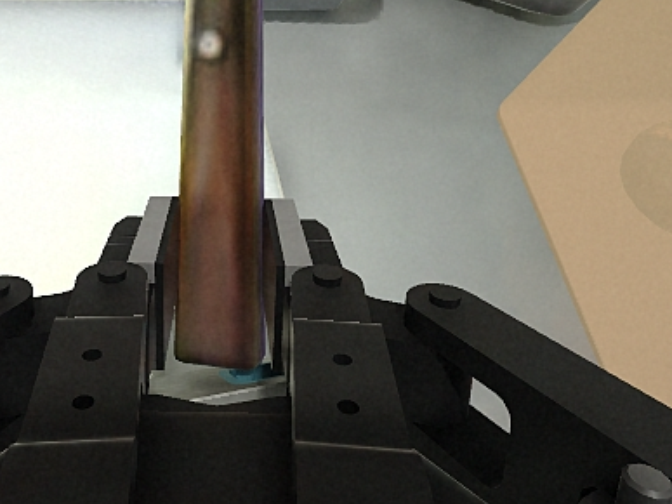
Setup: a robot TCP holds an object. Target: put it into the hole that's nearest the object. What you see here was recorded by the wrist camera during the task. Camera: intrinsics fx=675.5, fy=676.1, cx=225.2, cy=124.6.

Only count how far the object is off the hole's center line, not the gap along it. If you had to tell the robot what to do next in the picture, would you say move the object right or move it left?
I'd say move it right.
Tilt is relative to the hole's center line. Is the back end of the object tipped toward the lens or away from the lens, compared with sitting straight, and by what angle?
Toward the lens, 2°
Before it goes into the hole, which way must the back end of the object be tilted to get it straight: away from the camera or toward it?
The back end must be tilted 2° away from the camera.
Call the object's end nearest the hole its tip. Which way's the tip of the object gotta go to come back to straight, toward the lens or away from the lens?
Toward
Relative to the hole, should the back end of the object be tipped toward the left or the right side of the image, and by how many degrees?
Toward the left side, 6 degrees
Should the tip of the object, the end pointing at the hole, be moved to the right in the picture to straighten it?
Yes
